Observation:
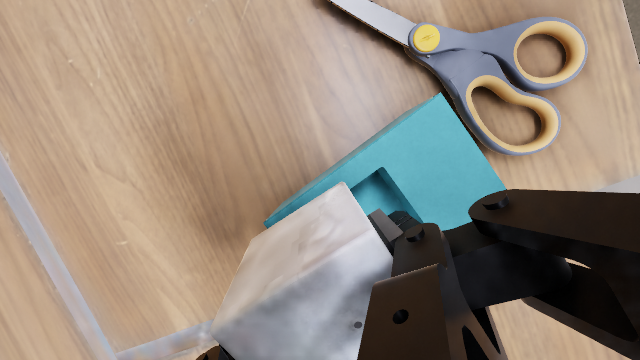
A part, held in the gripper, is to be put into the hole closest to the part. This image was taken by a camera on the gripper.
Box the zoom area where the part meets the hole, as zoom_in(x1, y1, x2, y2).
zoom_in(220, 0, 580, 360)
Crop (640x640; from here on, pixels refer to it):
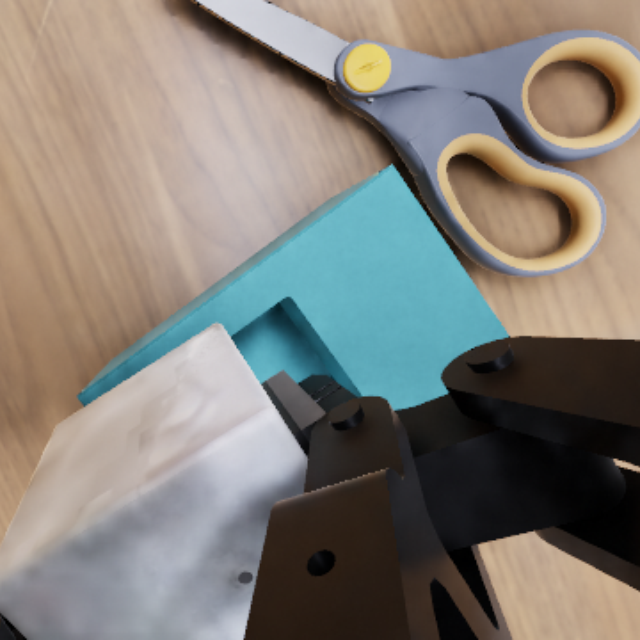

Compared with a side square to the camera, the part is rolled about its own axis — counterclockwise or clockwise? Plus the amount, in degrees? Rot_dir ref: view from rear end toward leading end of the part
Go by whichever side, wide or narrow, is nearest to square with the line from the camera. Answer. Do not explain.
25° counterclockwise

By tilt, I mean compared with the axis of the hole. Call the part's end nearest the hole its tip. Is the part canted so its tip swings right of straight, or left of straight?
Left

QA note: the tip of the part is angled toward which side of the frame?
Left

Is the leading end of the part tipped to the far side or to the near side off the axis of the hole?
near side

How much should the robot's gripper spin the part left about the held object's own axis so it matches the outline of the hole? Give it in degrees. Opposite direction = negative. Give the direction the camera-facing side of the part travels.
+4

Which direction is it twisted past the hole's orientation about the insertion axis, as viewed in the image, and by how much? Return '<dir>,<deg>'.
clockwise,4
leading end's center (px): [188, 446]
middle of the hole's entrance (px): [265, 429]
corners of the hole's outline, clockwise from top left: [131, 408], [289, 294], [401, 450], [243, 553]
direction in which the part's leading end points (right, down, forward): [-0.06, -0.24, 0.97]
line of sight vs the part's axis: 31°
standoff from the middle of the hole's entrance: 6.5 mm
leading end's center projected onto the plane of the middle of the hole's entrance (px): [188, 437]
